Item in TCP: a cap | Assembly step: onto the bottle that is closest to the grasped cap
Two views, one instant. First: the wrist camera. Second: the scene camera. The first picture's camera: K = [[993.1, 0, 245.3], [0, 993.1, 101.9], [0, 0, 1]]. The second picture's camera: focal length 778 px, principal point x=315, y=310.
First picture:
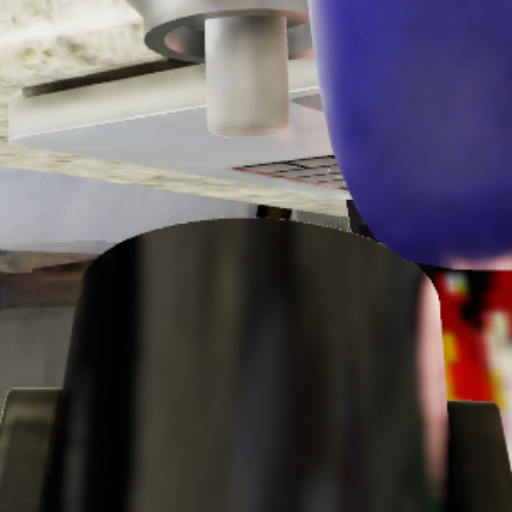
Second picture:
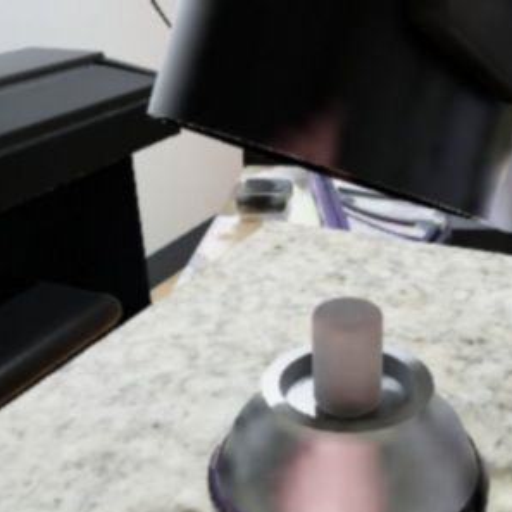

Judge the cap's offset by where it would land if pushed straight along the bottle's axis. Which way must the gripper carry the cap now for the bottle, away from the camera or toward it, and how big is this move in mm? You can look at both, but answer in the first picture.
Toward the camera, 5.3 mm.
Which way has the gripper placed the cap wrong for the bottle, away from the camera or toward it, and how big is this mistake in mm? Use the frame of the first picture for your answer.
Away from the camera, 5.3 mm.
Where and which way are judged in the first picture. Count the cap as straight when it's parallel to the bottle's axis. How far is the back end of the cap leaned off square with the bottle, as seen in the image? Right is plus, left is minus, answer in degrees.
-3.7°
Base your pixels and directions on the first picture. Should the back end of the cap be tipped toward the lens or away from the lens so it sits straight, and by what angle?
Away from the lens, 26.1°
